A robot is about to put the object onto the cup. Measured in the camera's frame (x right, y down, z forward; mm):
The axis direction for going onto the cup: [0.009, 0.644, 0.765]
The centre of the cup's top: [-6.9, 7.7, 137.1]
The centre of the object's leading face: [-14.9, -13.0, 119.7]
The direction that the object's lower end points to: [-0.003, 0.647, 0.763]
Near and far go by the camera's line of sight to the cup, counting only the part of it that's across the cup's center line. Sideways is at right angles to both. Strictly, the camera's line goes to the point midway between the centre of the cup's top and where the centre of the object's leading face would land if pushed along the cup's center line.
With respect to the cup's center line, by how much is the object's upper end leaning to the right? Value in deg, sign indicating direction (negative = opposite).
+1
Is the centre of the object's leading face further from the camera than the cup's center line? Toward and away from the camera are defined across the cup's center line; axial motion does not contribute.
Yes
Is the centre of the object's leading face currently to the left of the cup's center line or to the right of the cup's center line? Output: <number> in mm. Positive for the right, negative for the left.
-7.0
